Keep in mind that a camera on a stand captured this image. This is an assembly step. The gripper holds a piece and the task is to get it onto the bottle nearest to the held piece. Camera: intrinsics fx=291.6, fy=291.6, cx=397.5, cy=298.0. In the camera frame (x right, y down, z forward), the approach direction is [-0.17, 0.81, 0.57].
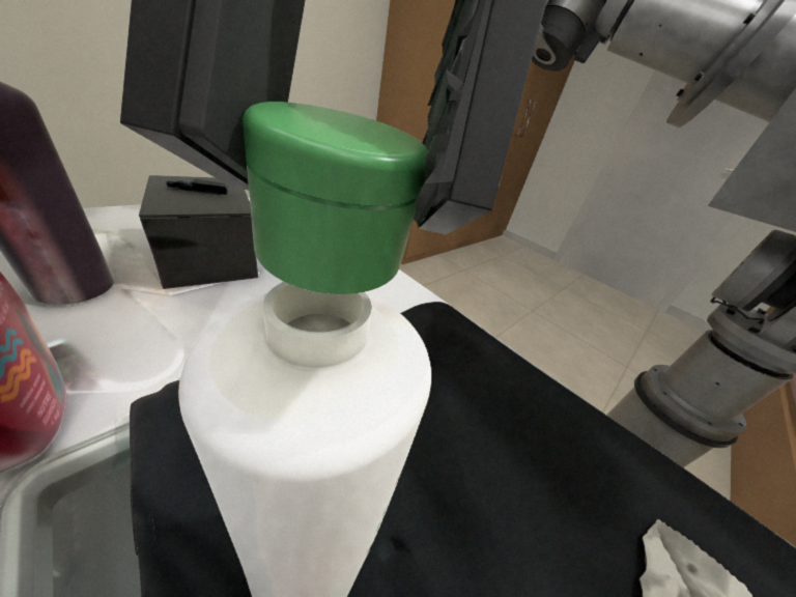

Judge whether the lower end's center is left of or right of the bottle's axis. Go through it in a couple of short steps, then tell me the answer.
Lower end at (331, 250), bottle at (320, 302)
Gap along the axis ≈ 14.2 mm
Pushed straight on, it lands at (329, 300)
Its miss has a component of 9.2 px right
Scale that way ≈ 4.06 px/mm
Offset = 9.2 / 4.06 = 2.3 mm
=> Right
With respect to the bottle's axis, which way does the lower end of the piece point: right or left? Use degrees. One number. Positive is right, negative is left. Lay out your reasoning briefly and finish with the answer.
Lower end at (331, 250)
20 mm back along its center line: (341, 158)
If it were straight, that would be at (336, 155)
The difference has a component of 4.6 px right
At about 5.47 px/mm, that's 4.6 / 5.47 = 0.8 mm
Its back end leans asin(0.8 / 20) = 2° that way, so its lower end points left
=> -2
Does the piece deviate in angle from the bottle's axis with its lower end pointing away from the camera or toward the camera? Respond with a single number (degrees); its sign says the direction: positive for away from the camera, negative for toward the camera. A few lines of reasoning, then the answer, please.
Lower end at (331, 250)
20 mm back along its center line: (341, 158)
If it were straight, that would be at (336, 155)
The difference has a component of 1.7 px toward the camera
At about 1.12 px/mm, that's 1.7 / 1.12 = 1.5 mm
Its back end leans asin(1.5 / 20) = 4° that way, so its lower end points away from the camera
=> 4
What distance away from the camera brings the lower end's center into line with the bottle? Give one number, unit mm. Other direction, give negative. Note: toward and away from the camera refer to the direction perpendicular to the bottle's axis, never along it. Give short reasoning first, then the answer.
Lower end at (331, 250), bottle at (320, 302)
Gap along the axis ≈ 14.2 mm
Pushed straight on, it lands at (329, 300)
Its miss has a component of 2.6 px away from the camera
Scale that way ≈ 2.36 px/mm
Offset = 2.6 / 2.36 = 1.1 mm
=> -1.1
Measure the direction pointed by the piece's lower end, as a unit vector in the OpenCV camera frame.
[-0.23, 0.75, 0.62]
